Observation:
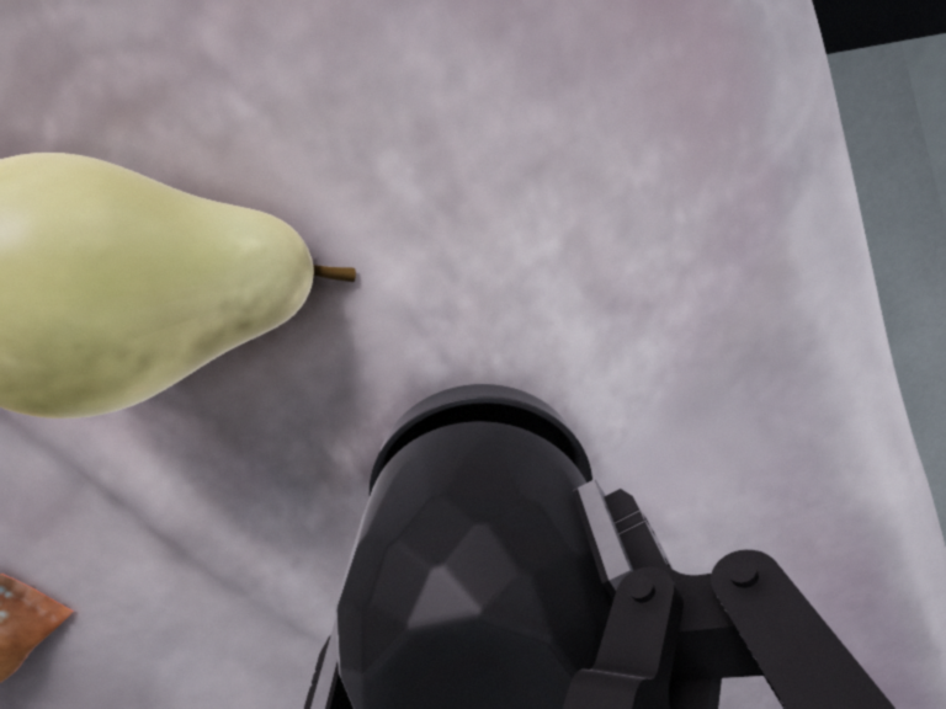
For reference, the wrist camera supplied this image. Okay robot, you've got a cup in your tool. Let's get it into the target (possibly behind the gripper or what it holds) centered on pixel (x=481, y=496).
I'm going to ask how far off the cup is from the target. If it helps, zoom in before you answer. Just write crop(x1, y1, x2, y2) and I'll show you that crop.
crop(200, 189, 720, 709)
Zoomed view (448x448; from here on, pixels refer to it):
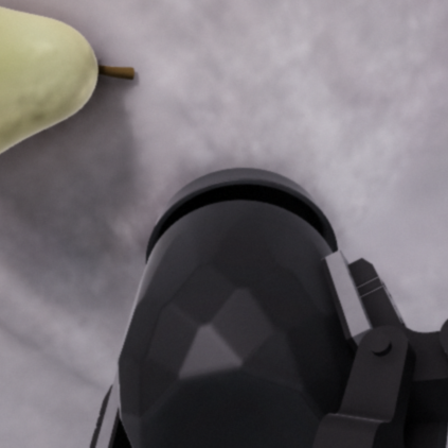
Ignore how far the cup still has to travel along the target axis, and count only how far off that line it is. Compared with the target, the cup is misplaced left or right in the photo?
Left
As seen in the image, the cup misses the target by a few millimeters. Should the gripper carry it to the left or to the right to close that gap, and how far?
To the right, 1.2 mm
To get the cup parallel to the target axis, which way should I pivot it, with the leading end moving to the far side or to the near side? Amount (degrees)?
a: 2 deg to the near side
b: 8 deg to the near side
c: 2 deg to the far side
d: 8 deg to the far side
b
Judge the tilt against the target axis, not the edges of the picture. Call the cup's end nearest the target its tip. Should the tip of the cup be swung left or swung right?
It should be swung left.
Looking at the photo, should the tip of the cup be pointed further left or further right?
It should be pointed further left.
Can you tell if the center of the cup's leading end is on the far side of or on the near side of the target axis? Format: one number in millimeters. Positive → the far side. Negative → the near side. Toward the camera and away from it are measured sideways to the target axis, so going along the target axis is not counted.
-4.8
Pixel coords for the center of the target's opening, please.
(242, 265)
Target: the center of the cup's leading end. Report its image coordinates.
(241, 291)
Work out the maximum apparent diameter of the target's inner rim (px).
182 px
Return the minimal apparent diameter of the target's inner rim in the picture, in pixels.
147 px
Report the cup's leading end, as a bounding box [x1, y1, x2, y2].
[143, 200, 340, 373]
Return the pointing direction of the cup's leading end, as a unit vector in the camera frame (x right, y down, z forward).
[0.03, -0.27, 0.96]
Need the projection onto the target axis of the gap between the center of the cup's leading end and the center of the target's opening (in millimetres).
21.9 mm
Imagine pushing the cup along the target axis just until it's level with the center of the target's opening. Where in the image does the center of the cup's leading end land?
(239, 256)
